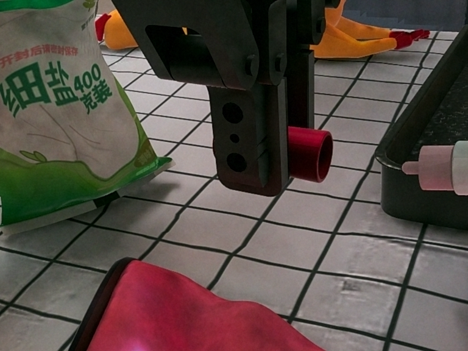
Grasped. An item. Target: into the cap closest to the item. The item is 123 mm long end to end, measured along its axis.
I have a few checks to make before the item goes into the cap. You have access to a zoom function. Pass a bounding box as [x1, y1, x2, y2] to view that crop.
[268, 70, 468, 270]
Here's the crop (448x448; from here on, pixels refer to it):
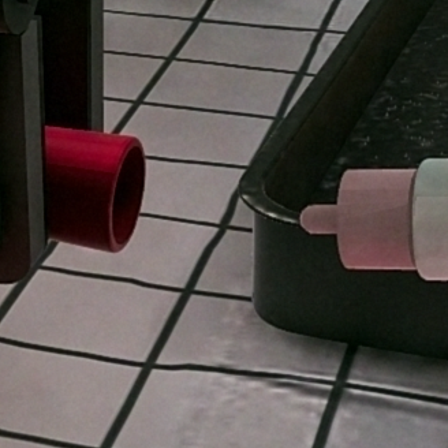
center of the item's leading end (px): x=300, y=218
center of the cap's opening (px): x=128, y=195
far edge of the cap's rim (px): x=141, y=197
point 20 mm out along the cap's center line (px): x=272, y=219
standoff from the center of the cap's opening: 24.1 mm
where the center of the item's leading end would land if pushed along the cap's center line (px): x=123, y=189
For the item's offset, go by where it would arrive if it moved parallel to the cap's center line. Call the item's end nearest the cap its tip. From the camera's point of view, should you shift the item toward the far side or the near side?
The far side
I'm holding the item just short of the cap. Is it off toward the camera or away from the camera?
It's off toward the camera.
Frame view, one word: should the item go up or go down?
down
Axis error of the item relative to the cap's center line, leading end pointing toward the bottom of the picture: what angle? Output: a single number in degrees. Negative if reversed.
+9
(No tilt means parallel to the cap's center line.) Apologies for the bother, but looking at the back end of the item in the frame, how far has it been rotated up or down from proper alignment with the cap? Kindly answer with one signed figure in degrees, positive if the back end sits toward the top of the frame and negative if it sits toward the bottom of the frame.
+9°
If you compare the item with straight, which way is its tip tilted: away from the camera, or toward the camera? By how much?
Away from the camera, 5 degrees
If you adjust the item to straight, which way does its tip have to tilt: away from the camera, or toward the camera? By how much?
Toward the camera, 5 degrees
